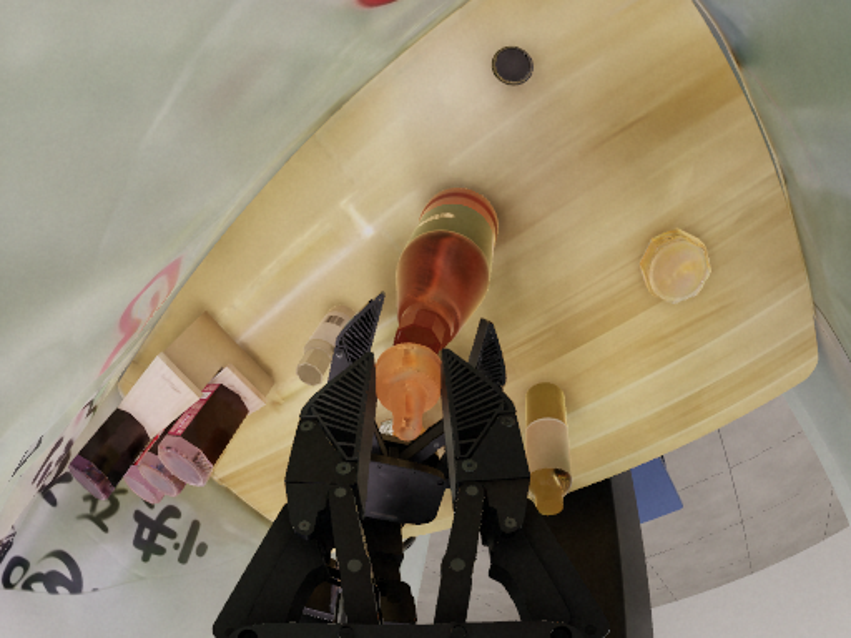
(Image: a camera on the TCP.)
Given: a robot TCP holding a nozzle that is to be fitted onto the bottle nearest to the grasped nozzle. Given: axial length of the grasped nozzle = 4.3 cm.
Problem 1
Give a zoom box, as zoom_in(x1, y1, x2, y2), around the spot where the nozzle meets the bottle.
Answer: zoom_in(320, 280, 520, 480)
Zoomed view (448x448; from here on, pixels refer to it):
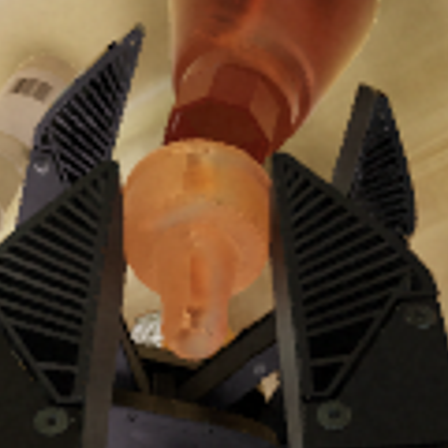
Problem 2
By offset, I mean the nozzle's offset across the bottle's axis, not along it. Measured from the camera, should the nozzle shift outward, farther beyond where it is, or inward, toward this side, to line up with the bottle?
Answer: Inward
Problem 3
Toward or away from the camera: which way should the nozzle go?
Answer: Toward the camera
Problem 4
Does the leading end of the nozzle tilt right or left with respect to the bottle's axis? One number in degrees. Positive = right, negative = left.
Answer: -11
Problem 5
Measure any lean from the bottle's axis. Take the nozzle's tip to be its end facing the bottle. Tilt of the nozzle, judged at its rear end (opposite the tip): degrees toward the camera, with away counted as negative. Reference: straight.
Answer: 4°
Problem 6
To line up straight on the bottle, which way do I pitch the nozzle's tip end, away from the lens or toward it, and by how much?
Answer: Toward the lens, 4°
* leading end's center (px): (197, 201)
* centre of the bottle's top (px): (215, 142)
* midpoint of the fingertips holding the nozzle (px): (196, 207)
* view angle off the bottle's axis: 37°
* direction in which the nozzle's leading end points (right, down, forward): [-0.02, -0.51, 0.86]
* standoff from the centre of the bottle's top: 18 mm
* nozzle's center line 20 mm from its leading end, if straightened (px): (176, 265)
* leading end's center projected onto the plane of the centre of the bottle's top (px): (214, 151)
